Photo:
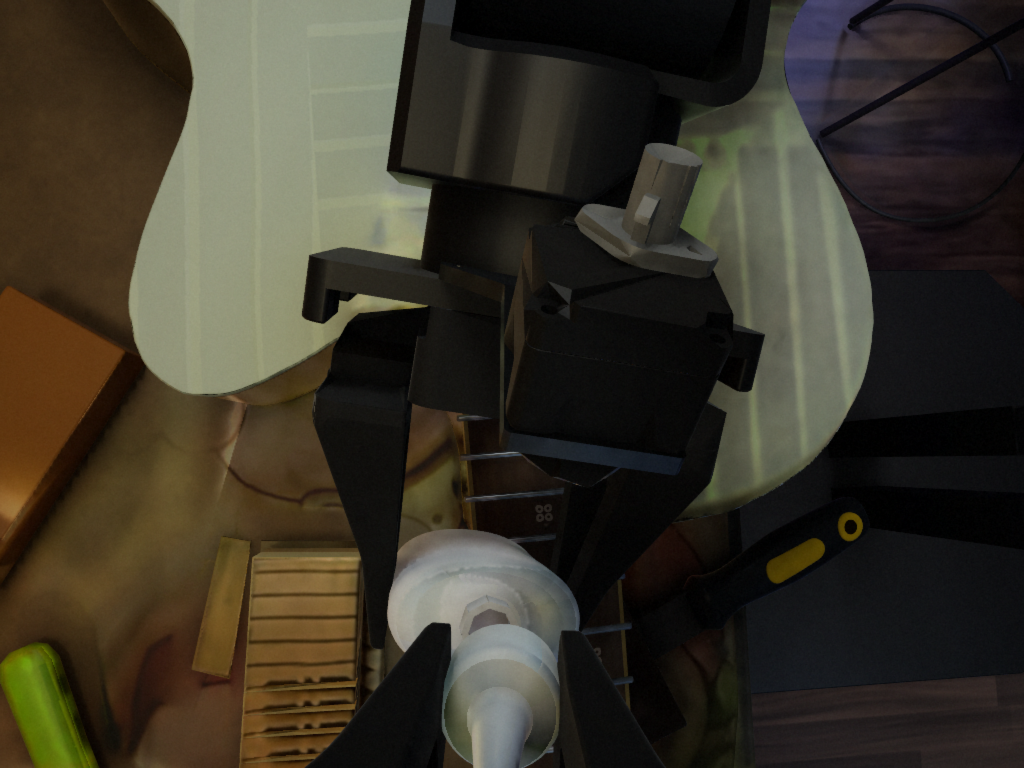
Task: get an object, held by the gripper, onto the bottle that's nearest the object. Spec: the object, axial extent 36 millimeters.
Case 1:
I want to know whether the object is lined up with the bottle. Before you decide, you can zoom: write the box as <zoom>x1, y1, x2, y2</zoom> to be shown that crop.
<zoom>350, 448, 670, 768</zoom>
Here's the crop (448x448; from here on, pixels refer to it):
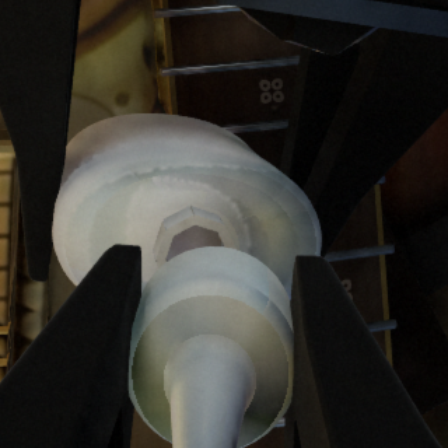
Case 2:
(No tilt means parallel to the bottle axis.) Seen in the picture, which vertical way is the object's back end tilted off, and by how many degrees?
Down, 5°
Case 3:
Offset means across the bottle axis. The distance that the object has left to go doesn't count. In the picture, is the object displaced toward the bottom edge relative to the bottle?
No
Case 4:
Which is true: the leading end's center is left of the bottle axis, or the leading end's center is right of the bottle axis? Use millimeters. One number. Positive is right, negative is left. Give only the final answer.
-3.7
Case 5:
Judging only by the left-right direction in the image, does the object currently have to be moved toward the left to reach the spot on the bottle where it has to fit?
No
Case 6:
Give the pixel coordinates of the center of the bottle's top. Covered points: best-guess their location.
(197, 256)
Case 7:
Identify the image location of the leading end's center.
(214, 326)
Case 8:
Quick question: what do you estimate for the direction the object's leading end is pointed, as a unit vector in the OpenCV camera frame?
[0.02, 0.01, 1.00]
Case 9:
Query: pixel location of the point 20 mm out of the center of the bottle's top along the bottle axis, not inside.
(212, 289)
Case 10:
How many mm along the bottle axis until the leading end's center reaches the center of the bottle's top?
Can't tell exactly when looking along the axis: roughly 49 to 67 mm. A look from the side would help.
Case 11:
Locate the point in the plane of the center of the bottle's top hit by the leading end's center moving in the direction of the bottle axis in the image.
(173, 227)
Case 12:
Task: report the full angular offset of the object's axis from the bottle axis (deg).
10
